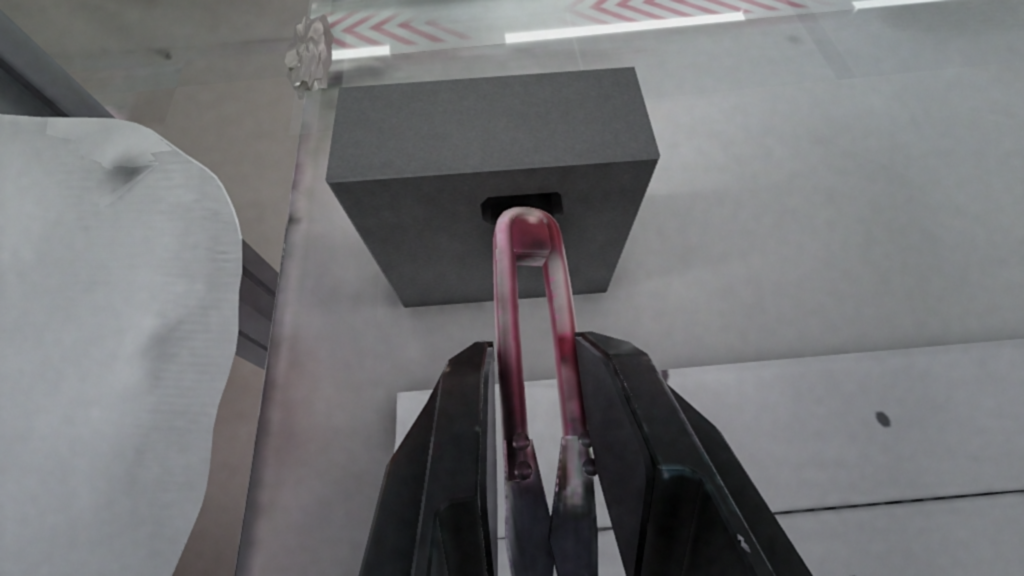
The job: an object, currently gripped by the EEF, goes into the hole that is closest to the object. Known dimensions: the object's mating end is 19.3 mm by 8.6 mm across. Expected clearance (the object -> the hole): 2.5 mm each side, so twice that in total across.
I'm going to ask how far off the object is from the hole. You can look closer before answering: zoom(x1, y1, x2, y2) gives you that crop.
zoom(390, 120, 720, 450)
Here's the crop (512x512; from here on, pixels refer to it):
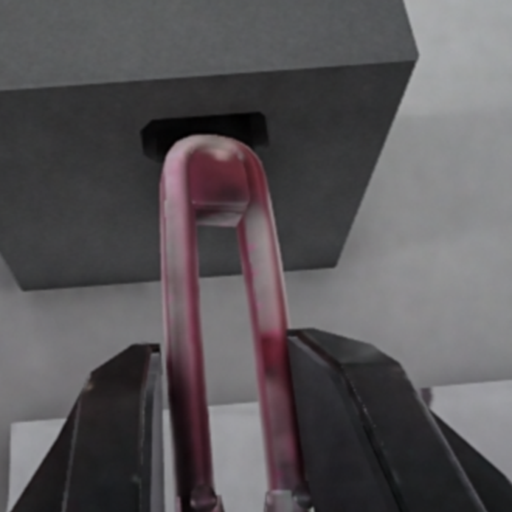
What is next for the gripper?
Turn the object 13° counterclockwise, as seen from its rear end. Then slide it straight in.
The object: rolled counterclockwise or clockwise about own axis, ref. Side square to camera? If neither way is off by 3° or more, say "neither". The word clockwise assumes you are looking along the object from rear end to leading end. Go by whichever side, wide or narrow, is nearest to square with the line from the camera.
Clockwise
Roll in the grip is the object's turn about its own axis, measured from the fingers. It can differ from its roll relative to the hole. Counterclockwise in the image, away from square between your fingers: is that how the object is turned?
No
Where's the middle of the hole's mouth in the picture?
(206, 138)
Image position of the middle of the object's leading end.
(210, 142)
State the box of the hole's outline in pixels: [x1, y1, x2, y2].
[139, 111, 272, 162]
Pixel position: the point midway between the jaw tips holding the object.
(229, 347)
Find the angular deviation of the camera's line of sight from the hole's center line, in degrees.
54°
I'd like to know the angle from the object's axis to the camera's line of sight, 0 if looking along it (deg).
53°
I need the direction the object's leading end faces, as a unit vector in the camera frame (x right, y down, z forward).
[-0.06, -0.89, 0.46]
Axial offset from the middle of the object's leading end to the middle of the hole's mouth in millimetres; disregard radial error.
1 mm
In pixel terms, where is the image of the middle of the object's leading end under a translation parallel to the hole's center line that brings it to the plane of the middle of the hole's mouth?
(209, 137)
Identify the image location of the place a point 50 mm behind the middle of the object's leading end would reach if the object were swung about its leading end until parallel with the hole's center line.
(238, 409)
